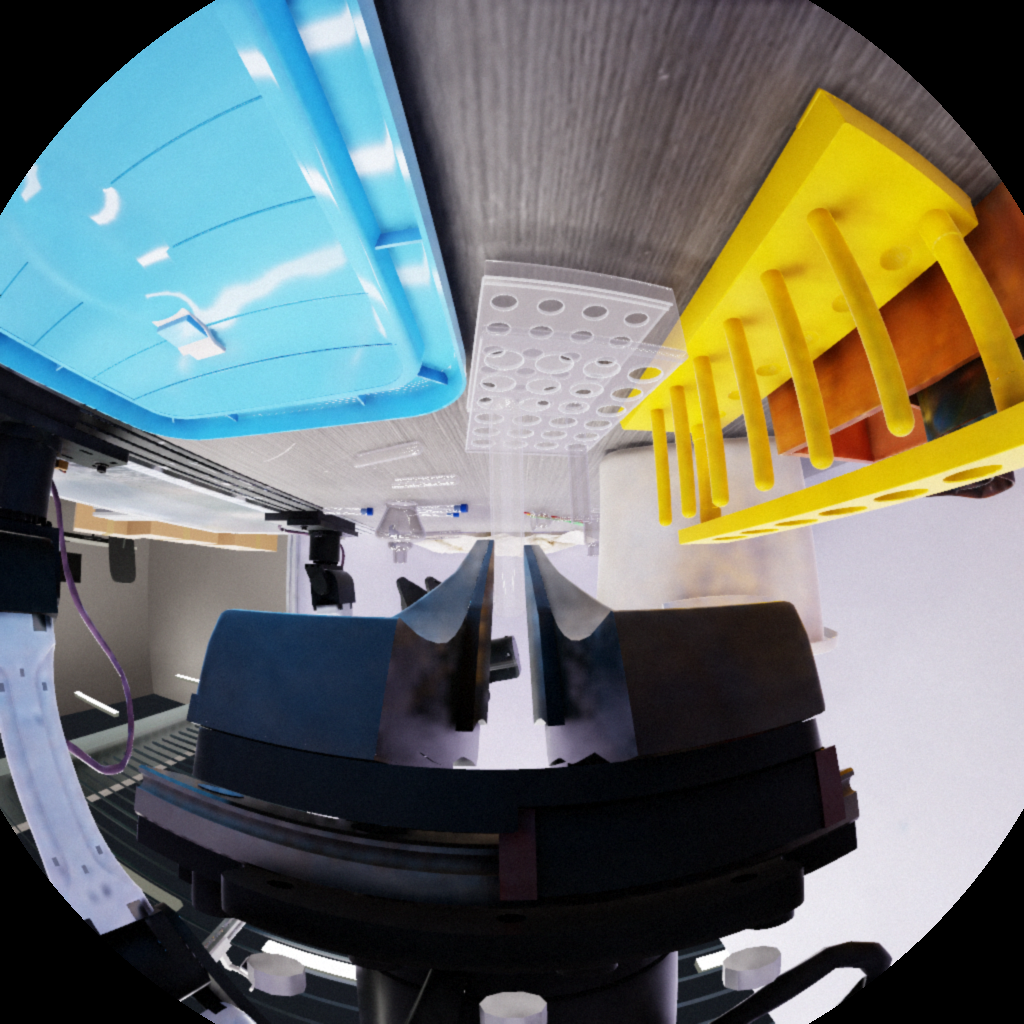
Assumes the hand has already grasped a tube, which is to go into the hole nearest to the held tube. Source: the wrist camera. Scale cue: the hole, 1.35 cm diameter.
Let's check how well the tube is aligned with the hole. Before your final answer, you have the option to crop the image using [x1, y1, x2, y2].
[410, 340, 600, 530]
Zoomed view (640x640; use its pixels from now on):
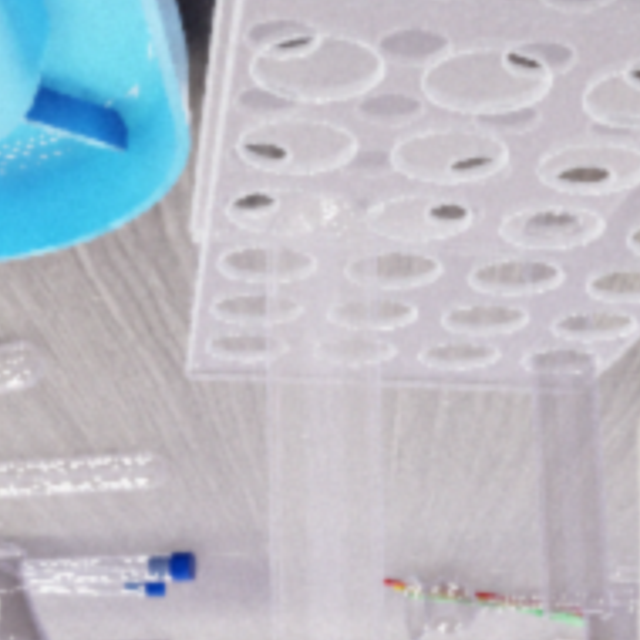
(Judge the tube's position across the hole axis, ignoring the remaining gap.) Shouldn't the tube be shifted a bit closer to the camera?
Yes
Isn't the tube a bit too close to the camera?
No
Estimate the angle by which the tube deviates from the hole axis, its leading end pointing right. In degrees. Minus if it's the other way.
-1
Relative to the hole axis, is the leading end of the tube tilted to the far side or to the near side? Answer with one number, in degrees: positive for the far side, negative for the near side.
-15
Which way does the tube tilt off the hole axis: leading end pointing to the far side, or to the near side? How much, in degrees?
near side, 15°
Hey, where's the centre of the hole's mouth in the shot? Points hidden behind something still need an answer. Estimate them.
(317, 70)
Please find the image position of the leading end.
(320, 190)
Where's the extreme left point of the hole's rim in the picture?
(253, 71)
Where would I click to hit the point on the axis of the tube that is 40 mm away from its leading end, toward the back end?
(327, 571)
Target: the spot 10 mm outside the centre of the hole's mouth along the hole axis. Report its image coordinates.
(317, 152)
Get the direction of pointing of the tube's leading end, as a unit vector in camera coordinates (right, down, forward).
[-0.02, -0.99, -0.10]
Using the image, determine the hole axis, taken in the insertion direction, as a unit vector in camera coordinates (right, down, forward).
[-0.01, -0.99, 0.16]
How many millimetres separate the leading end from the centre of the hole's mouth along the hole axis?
14 mm
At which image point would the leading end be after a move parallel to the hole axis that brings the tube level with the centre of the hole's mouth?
(319, 78)
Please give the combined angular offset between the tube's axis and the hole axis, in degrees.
15°
